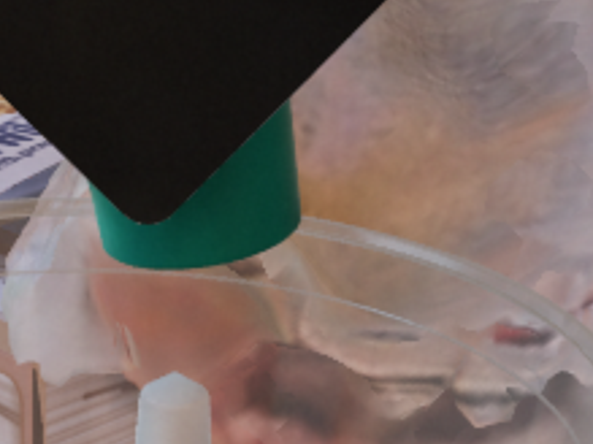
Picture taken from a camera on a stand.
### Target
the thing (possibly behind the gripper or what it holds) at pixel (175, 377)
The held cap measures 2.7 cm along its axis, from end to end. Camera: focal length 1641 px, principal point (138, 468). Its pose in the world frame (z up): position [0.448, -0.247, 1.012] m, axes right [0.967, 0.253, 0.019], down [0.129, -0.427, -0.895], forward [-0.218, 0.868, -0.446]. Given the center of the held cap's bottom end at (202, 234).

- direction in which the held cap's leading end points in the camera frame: [0.17, 0.89, 0.42]
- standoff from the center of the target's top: 13 mm
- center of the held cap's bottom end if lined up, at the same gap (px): (179, 233)
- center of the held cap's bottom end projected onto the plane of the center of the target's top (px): (196, 378)
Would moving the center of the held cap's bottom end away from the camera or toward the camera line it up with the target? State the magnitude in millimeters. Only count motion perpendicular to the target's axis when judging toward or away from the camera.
0 mm
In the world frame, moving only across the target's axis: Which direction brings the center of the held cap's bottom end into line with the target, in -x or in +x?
-x
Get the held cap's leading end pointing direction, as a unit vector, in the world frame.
[0.19, 0.03, -0.98]
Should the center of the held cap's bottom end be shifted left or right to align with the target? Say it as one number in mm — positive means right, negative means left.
-2
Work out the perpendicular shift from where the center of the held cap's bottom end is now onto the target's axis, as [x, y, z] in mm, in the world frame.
[-1.8, -0.3, 0.0]
